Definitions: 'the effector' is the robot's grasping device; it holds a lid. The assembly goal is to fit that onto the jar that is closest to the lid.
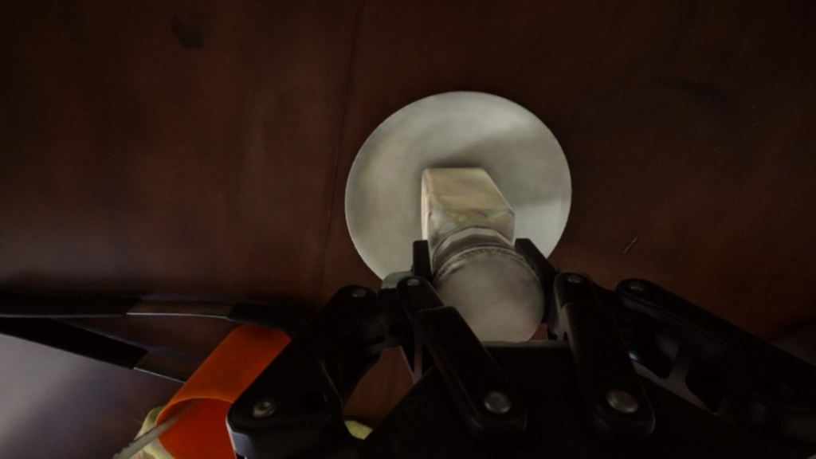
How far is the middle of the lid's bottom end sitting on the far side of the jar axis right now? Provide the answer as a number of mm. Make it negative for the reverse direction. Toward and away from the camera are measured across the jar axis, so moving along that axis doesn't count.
+0.3
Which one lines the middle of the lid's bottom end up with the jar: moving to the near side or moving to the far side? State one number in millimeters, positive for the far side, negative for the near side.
-0.3
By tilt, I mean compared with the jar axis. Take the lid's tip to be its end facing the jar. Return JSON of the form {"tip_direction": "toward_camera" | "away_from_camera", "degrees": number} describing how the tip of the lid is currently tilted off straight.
{"tip_direction": "away_from_camera", "degrees": 10.2}
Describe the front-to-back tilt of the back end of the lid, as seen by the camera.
Leaning toward the camera
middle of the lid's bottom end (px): (483, 296)
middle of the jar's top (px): (476, 273)
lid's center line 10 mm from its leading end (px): (488, 307)
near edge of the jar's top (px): (465, 236)
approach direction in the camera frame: [0.00, -0.42, 0.91]
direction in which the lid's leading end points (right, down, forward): [0.01, -0.25, 0.97]
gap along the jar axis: 16.2 mm
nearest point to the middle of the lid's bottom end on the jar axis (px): (483, 295)
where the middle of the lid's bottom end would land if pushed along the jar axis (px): (476, 274)
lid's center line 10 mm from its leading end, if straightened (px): (488, 312)
